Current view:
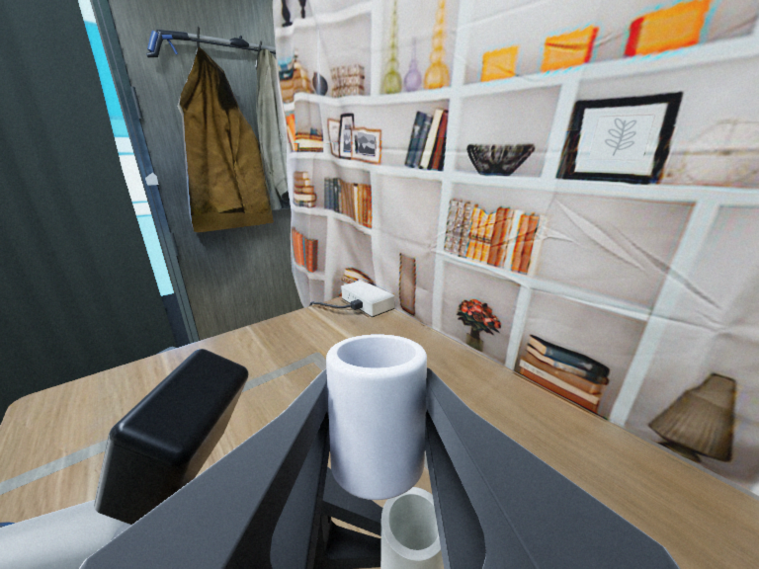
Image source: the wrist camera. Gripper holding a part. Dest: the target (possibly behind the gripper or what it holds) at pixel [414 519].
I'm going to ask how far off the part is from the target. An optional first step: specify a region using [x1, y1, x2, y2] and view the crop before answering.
[190, 219, 540, 569]
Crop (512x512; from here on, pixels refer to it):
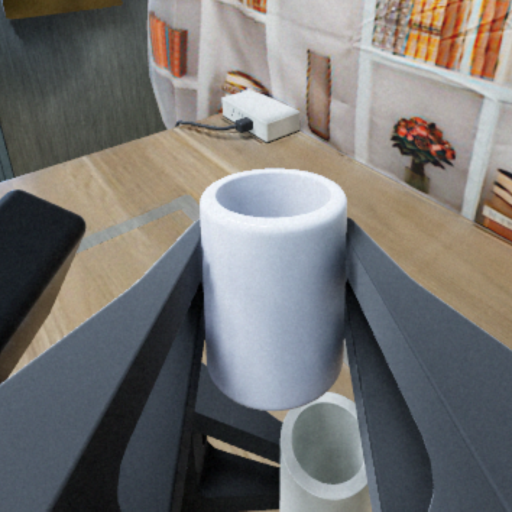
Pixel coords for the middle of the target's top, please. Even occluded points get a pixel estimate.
(328, 439)
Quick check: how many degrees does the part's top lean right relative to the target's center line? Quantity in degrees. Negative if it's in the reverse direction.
-1
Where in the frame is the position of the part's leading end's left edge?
(208, 350)
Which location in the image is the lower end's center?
(274, 354)
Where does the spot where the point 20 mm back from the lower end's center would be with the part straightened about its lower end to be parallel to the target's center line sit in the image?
(274, 292)
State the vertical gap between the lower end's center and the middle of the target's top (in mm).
30
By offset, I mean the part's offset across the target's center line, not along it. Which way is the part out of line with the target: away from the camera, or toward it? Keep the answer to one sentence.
It is out of line away from the camera.
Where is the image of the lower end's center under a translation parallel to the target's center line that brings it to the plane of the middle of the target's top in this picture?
(275, 431)
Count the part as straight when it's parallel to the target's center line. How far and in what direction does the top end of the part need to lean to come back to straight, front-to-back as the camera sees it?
12° toward the camera
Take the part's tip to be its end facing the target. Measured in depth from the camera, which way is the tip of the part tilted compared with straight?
Toward the camera
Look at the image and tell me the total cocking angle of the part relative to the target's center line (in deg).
12
